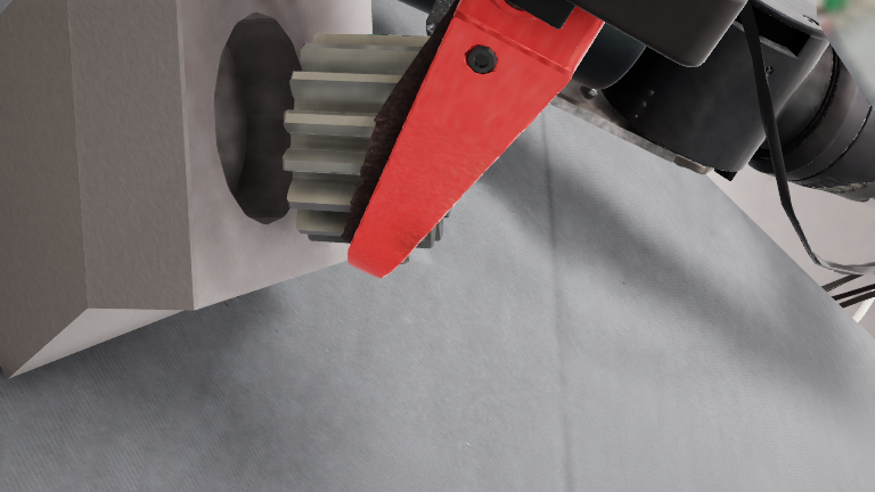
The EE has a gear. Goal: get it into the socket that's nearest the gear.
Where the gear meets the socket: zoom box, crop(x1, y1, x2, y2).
crop(80, 0, 480, 400)
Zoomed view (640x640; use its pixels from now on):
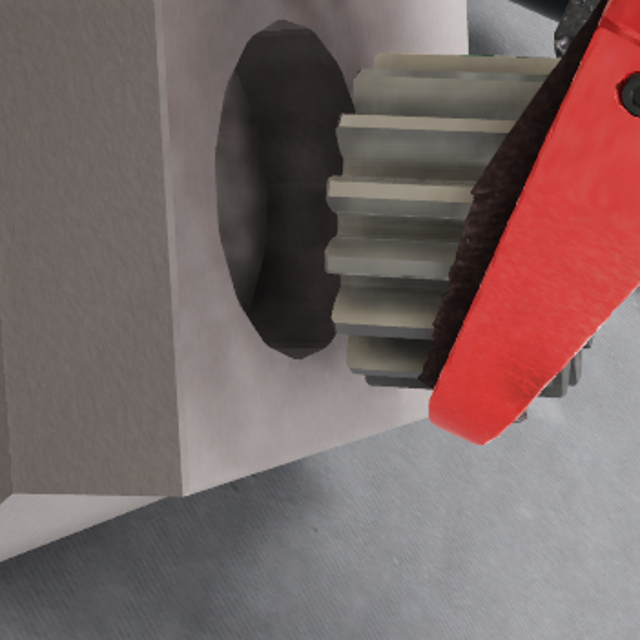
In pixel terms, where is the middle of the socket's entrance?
[297, 190]
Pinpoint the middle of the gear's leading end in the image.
[377, 219]
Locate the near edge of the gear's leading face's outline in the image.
[323, 224]
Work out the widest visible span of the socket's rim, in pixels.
338 px
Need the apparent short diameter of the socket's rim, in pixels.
151 px
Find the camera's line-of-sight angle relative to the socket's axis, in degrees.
63°
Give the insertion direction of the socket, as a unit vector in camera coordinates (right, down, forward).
[-0.95, 0.00, 0.33]
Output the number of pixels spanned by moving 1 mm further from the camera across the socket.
3.5
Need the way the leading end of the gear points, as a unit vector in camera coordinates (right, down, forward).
[-0.98, -0.06, 0.21]
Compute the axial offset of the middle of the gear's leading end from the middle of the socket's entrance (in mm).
9.7 mm
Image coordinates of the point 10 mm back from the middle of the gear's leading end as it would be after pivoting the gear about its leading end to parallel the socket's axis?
[450, 217]
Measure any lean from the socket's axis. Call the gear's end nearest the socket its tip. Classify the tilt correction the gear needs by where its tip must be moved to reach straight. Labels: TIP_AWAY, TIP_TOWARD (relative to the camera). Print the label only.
TIP_AWAY
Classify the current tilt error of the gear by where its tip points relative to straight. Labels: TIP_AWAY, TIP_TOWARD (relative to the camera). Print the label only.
TIP_TOWARD
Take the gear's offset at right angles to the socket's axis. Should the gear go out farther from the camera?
No
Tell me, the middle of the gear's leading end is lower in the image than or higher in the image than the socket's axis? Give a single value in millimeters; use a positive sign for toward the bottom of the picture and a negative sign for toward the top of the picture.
4.0
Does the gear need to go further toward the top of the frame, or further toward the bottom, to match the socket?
Further toward the top
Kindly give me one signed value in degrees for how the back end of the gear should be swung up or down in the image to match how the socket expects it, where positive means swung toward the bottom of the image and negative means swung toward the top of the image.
-4°
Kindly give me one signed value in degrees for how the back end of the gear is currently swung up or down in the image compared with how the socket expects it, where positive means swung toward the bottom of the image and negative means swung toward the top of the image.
+4°
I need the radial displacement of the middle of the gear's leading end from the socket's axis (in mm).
5.0 mm
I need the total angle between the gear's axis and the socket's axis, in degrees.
8°
